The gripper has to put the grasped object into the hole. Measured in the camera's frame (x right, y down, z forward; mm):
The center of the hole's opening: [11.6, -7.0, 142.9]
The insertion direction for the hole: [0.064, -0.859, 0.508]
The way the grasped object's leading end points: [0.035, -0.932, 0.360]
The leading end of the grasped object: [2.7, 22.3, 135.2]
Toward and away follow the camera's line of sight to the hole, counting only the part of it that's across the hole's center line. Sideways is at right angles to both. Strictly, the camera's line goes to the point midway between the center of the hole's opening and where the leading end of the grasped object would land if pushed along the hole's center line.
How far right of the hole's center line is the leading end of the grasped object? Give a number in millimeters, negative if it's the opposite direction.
-7.2

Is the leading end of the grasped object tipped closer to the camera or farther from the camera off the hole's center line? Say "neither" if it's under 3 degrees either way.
closer

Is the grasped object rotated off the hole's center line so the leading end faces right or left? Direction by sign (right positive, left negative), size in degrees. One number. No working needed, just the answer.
-1

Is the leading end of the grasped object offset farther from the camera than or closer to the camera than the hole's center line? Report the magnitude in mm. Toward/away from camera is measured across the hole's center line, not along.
farther, 8.1 mm
